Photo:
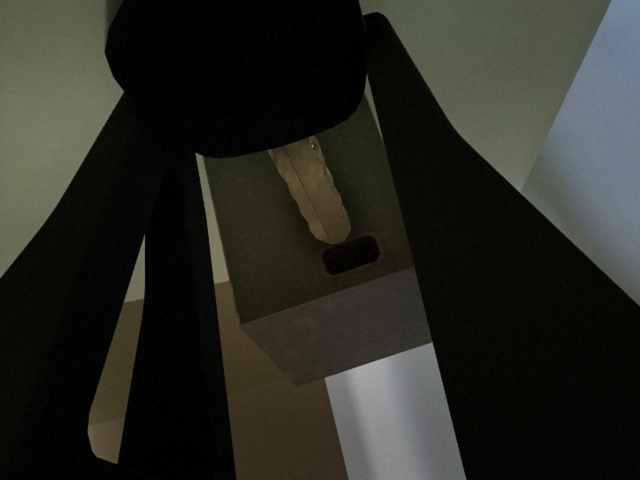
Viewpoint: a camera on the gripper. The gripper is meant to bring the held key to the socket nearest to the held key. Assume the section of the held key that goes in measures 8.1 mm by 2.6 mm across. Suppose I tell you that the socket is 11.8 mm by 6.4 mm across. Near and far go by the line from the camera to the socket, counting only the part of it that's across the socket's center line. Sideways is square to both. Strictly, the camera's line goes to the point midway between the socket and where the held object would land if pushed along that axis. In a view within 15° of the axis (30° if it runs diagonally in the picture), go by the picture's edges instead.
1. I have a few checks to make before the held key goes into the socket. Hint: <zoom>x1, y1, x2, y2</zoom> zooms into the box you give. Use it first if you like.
<zoom>270, 160, 420, 310</zoom>
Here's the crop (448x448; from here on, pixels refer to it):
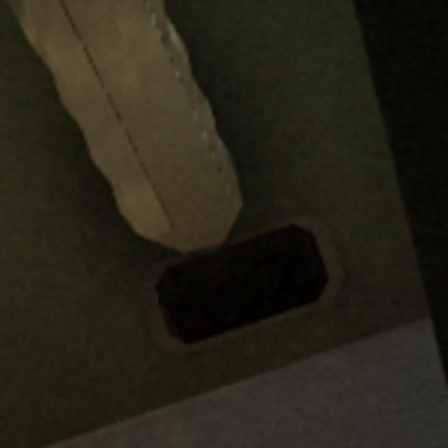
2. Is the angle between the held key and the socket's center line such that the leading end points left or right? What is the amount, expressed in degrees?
0.0°
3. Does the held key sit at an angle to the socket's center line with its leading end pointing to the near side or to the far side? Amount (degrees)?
2.1° to the near side
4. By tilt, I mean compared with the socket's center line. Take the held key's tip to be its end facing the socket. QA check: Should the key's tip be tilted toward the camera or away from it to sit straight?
The tip should be tilted 2.1° away from the camera.
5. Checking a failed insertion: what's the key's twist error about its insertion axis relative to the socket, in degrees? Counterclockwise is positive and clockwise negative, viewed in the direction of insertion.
-4.2°
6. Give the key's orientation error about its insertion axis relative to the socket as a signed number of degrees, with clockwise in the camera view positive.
4.2°
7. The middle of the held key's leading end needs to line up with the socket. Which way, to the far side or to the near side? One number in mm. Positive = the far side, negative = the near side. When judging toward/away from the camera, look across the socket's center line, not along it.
-2
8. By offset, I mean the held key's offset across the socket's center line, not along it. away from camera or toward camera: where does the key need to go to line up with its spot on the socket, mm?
toward camera, 2 mm
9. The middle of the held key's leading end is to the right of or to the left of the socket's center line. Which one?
Left
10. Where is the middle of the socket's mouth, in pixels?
(241, 283)
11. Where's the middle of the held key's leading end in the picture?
(201, 238)
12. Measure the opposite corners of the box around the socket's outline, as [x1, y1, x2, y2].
[149, 218, 334, 350]
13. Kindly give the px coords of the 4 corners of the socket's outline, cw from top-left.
(149, 272), (308, 218), (334, 295), (172, 350)
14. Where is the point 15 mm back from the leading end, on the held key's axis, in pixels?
(148, 124)
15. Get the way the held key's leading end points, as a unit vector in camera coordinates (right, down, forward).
[0.24, 0.47, 0.85]
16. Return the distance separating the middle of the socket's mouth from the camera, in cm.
15.4 cm
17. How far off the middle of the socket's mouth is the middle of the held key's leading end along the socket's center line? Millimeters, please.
5 mm
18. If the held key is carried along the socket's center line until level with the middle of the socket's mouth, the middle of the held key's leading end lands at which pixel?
(215, 267)
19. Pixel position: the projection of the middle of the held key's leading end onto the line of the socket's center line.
(227, 254)
